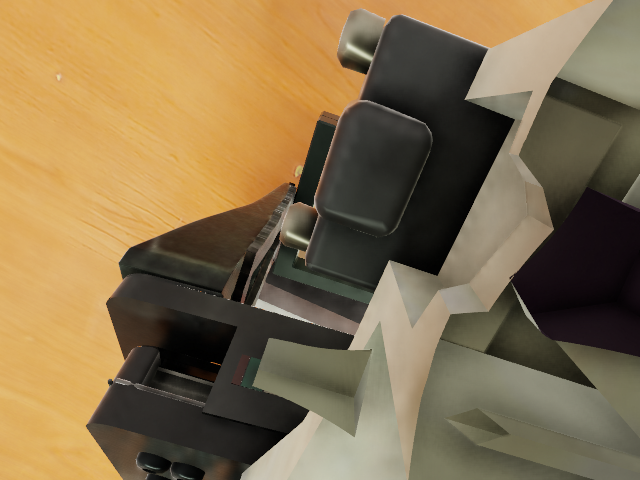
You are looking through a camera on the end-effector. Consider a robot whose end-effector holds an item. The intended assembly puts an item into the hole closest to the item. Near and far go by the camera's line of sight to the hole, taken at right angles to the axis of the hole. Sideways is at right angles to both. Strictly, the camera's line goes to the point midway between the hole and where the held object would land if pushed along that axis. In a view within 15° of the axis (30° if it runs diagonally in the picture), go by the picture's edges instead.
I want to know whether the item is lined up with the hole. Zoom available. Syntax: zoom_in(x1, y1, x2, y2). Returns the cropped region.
zoom_in(180, 150, 480, 450)
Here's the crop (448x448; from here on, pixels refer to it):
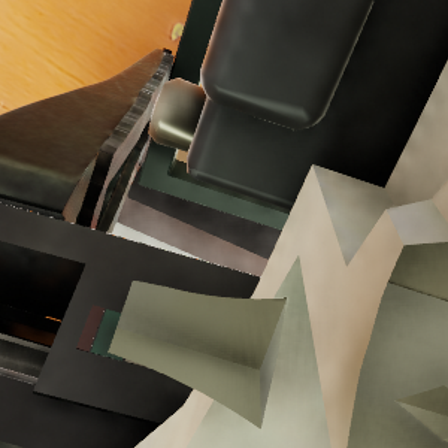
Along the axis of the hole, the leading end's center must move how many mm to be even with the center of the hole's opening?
11.4 mm
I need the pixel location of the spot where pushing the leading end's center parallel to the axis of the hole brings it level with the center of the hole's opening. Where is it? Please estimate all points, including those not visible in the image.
(234, 225)
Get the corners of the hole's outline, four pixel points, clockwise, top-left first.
(141, 161), (332, 249), (330, 287), (126, 197)
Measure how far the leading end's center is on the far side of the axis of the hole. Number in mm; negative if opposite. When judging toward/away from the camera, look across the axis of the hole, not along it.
-0.6
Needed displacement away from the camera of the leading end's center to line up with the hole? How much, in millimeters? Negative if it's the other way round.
0.6
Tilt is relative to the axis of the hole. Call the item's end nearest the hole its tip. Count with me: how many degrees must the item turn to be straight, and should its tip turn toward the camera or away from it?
5 degrees, away from the camera.
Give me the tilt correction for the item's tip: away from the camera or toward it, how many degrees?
Away from the camera, 5°
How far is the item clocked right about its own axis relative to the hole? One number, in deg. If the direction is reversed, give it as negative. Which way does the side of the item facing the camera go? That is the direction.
1
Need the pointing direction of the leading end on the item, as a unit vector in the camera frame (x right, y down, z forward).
[-0.29, 0.78, 0.56]
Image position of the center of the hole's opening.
(235, 224)
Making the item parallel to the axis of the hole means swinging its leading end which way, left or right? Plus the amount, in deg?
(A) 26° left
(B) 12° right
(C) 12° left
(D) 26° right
C
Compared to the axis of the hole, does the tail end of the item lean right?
No
